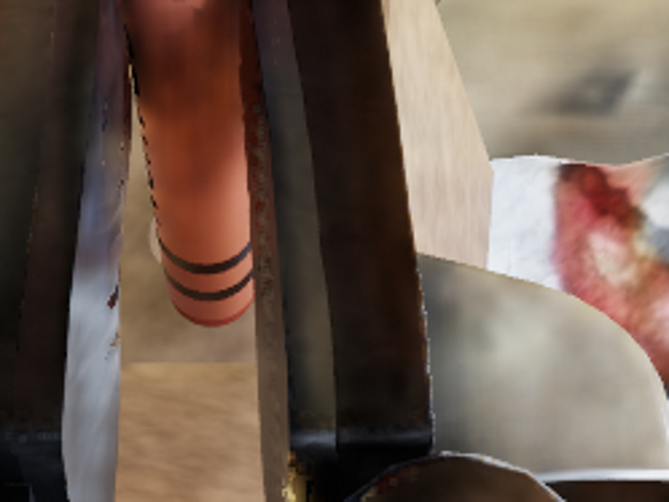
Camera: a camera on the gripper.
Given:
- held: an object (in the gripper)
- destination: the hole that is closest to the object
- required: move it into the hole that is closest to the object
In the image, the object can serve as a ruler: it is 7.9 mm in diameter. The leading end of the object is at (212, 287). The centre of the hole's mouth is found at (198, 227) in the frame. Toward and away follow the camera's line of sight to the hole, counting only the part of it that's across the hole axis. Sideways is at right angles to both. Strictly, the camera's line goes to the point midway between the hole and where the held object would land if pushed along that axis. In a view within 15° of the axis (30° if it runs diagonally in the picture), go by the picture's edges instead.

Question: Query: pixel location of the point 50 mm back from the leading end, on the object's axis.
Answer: (187, 22)

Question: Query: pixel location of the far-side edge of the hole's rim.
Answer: (176, 192)

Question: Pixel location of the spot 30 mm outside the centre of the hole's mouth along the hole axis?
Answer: (83, 39)

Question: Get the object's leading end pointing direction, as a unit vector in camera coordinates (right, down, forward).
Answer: [0.06, 0.43, 0.90]

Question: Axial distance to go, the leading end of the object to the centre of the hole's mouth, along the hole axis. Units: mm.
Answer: 3 mm

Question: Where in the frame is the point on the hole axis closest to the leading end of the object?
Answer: (186, 208)

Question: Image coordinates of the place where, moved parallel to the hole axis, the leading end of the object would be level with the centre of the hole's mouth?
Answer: (224, 306)

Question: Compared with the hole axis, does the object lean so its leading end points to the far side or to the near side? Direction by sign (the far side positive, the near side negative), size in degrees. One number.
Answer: 16

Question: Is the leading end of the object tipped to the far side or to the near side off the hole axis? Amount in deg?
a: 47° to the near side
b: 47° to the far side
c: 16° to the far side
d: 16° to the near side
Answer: c

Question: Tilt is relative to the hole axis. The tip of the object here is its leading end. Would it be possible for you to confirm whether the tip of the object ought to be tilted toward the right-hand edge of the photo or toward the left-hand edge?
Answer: It ought to be tilted toward the right-hand edge.

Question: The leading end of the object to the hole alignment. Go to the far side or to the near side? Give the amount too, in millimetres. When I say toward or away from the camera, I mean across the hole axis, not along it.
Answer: Far side, 9 mm

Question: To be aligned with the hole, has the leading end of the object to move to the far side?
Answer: Yes
